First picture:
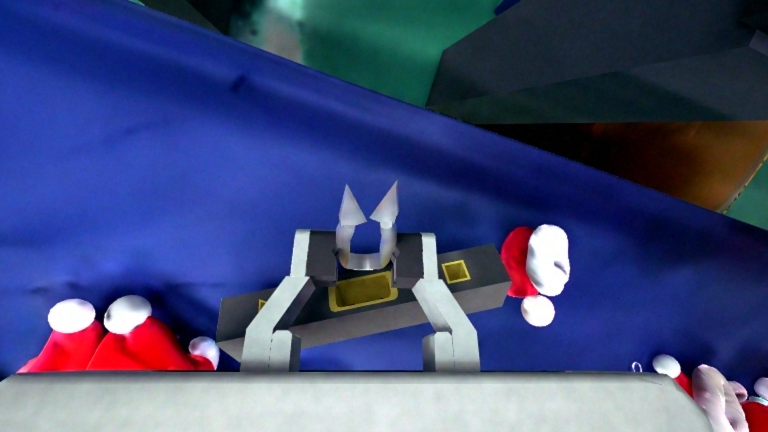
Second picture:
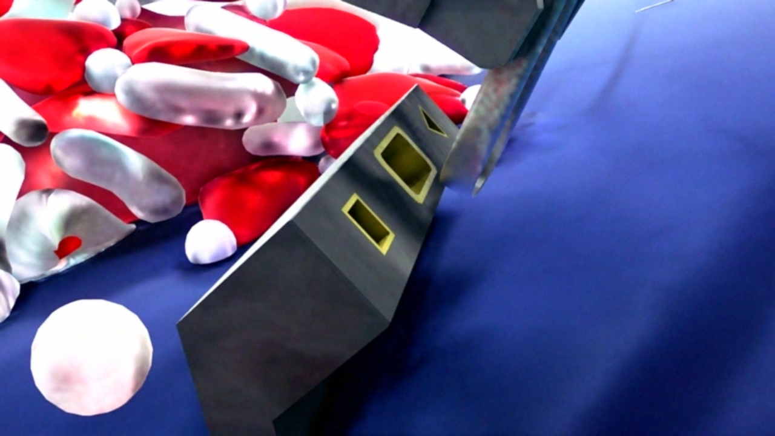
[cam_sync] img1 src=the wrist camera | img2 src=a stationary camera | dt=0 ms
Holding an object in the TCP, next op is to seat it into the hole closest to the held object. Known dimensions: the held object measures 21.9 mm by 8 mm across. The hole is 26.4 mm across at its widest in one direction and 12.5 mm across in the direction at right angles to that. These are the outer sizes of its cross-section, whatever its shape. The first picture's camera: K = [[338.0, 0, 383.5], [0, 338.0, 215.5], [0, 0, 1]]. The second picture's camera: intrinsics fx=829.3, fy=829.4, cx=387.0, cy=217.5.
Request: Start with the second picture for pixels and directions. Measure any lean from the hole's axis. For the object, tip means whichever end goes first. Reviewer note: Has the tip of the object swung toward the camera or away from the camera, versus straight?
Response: The tip has swung 8° away from the camera.
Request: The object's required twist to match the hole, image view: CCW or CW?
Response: CCW
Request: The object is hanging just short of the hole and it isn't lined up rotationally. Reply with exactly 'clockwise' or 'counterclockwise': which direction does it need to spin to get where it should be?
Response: counterclockwise
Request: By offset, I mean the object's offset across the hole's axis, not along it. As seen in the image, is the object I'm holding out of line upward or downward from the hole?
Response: downward
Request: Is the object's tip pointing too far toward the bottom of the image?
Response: Yes
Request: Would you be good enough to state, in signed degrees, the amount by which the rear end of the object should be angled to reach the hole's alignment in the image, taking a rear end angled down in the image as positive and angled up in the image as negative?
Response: +22°
